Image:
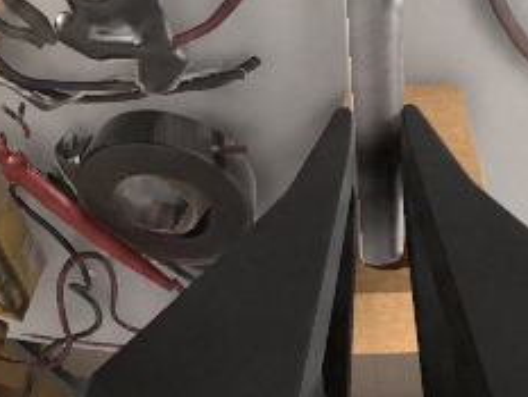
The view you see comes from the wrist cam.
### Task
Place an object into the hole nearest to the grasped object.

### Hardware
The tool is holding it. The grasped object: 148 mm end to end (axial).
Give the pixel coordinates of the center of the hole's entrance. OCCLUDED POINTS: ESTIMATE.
(388, 254)
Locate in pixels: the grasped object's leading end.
(380, 259)
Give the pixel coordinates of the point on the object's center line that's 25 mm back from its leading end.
(378, 188)
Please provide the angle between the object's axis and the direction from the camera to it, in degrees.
38
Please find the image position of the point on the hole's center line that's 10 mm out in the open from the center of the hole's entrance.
(388, 231)
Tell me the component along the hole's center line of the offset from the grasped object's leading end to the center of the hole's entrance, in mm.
2.3
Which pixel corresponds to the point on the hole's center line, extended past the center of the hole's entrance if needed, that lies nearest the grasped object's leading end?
(388, 249)
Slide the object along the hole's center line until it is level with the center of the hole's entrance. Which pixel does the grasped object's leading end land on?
(380, 264)
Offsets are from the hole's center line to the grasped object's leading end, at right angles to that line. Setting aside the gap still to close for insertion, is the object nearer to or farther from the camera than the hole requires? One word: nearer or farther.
nearer
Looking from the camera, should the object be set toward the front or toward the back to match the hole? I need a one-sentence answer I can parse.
It should be set toward the back.
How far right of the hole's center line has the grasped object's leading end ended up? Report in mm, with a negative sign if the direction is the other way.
-2.1
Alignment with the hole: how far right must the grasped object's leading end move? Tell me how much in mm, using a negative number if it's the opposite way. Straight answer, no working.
+2.1
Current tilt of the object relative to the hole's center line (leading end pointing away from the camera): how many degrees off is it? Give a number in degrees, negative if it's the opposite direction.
-3
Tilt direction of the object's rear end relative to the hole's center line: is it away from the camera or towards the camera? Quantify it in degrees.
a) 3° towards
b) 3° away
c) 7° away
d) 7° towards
b
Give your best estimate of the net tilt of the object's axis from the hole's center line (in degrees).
3
